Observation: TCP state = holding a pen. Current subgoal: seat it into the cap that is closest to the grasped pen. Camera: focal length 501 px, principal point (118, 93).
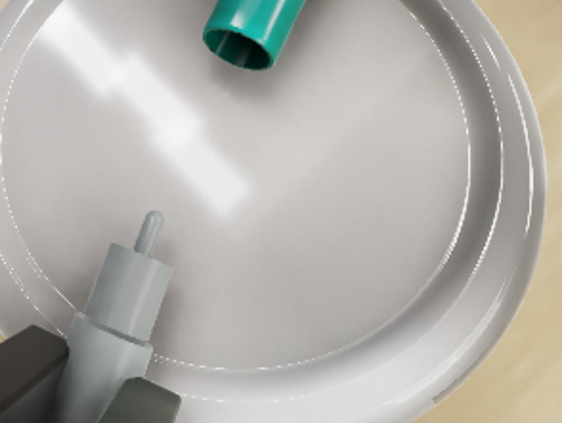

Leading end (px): (157, 210)
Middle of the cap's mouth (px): (237, 49)
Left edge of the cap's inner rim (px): (205, 35)
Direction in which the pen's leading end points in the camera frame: [0.37, -0.88, 0.31]
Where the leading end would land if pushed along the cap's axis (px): (236, 49)

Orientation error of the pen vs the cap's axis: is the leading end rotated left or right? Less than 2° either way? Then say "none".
Left
